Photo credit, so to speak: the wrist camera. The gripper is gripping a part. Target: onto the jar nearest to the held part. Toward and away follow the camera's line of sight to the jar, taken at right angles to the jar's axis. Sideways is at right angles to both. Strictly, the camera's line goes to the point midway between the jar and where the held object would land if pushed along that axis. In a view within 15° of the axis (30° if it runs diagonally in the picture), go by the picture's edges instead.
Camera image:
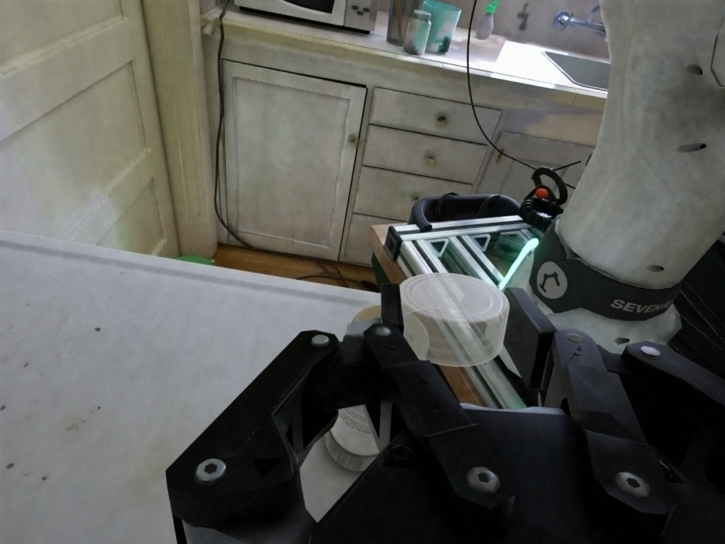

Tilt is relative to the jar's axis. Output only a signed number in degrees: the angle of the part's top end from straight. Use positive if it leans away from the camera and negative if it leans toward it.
13.5

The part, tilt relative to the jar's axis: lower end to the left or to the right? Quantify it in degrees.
12.4° right

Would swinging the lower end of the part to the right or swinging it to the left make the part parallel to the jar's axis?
Left

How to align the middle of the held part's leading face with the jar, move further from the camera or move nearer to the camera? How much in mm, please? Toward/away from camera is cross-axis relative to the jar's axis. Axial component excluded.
13 mm further

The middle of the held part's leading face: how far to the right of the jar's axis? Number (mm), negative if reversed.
23

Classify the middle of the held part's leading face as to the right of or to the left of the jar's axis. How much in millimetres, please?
23 mm right

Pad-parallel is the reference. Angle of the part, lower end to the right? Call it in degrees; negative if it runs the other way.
0.0

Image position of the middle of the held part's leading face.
(446,333)

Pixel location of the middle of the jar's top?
(390,333)

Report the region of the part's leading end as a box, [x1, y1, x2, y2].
[393, 307, 502, 366]

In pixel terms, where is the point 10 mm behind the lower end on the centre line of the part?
(449,312)

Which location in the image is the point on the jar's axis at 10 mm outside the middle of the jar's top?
(394,319)

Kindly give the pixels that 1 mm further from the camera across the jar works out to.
1.5

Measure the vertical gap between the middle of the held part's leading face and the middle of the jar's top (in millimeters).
26

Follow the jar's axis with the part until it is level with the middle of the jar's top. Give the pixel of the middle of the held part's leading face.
(430,371)

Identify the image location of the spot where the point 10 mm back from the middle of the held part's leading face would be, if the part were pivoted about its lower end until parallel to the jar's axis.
(454,317)
